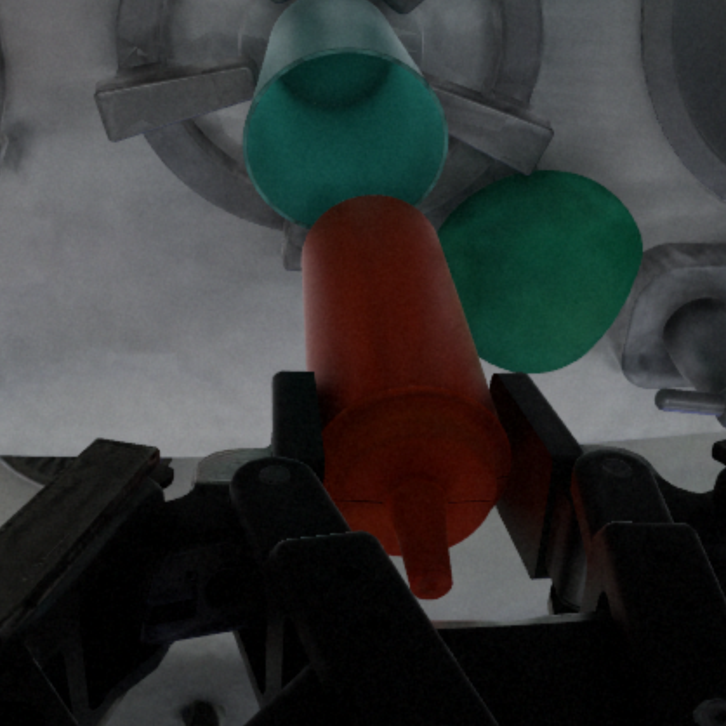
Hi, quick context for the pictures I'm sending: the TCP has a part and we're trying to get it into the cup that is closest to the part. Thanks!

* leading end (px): [371, 258]
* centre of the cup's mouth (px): [346, 145]
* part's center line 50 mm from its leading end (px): [391, 365]
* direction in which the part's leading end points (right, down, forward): [0.01, -0.42, 0.91]
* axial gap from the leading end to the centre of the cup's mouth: 2 mm
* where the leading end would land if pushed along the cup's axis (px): [370, 253]
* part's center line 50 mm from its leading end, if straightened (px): [391, 388]
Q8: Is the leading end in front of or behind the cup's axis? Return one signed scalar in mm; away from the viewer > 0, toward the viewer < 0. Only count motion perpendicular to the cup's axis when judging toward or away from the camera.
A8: +30
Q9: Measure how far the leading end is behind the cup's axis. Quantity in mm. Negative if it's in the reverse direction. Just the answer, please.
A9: +30
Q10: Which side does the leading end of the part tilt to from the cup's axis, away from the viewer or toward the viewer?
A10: away
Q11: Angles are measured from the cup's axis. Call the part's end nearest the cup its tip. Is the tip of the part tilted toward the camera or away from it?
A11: away
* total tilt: 6.7°
